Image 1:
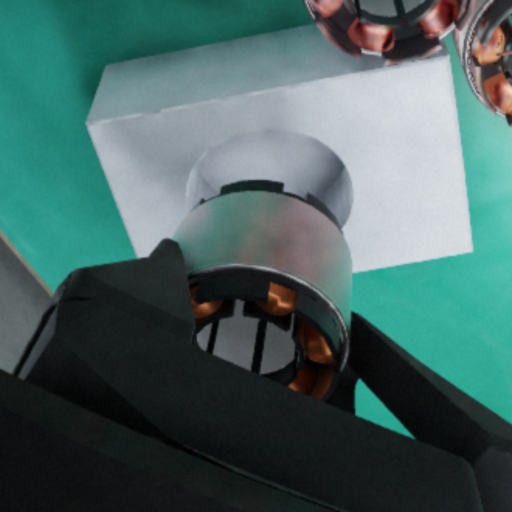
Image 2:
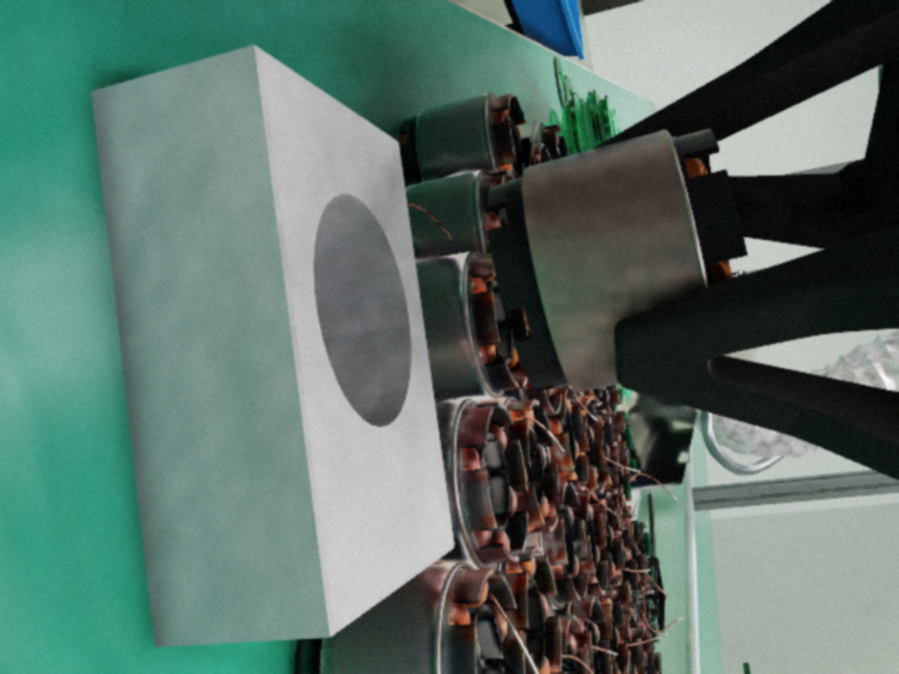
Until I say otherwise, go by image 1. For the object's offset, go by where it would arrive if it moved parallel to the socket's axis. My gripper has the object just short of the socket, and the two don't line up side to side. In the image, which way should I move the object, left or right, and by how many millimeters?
Right, 1.3 mm

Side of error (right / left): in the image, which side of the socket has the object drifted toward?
Left

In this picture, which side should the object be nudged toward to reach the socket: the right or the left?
It should be nudged toward the right.

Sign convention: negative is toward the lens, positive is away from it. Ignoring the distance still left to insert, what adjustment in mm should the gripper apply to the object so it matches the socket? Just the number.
6.4

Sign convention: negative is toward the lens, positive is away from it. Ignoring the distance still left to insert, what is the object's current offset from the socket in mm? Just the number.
-6.4

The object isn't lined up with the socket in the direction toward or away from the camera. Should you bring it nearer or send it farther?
Farther

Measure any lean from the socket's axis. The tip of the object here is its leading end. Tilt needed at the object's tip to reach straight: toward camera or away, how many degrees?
Toward, 1.7°

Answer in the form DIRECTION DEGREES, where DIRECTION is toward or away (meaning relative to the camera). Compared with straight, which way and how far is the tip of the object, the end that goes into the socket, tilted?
away 1.7

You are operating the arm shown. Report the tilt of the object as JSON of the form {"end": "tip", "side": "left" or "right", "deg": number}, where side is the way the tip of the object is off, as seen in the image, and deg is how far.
{"end": "tip", "side": "right", "deg": 4.2}

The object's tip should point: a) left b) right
a

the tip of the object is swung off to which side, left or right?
right
